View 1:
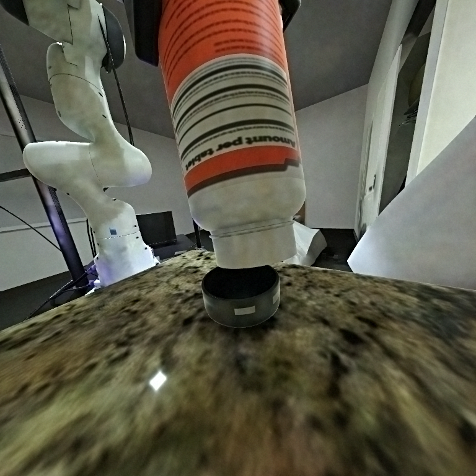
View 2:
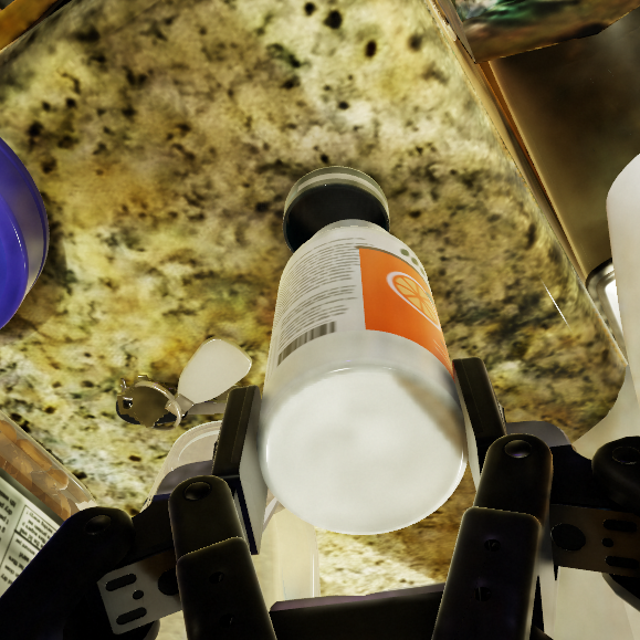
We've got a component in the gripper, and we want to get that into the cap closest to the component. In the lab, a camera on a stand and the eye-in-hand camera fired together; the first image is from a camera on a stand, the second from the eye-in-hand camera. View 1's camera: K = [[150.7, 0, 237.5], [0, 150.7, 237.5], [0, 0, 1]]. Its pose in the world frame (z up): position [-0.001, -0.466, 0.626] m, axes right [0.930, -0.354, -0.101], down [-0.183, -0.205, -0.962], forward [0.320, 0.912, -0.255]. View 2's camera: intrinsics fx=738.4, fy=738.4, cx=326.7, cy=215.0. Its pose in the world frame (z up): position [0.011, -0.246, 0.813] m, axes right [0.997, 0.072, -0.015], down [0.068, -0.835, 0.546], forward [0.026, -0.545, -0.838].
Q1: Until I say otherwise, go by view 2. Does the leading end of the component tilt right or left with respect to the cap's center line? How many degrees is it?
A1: left, 1°

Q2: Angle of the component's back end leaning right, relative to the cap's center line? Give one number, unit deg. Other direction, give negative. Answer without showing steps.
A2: 1

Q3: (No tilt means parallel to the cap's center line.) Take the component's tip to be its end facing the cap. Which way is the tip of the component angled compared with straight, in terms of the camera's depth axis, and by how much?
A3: Away from the camera, 12°

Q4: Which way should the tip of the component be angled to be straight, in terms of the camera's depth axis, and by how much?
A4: Toward the camera, 12°

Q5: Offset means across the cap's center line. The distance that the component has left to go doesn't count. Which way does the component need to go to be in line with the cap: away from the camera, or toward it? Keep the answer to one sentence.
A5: It needs to go toward the camera.
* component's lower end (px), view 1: (255, 256)
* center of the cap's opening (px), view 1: (239, 276)
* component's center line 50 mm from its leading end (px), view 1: (236, 147)
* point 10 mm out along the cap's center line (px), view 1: (237, 258)
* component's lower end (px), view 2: (352, 266)
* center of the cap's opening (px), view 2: (336, 229)
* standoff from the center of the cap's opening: 12 mm
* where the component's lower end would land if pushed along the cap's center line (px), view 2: (351, 247)
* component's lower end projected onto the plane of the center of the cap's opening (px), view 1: (257, 279)

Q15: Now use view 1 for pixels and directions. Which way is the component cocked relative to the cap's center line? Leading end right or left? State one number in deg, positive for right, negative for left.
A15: 5

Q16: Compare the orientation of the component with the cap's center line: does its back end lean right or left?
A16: left
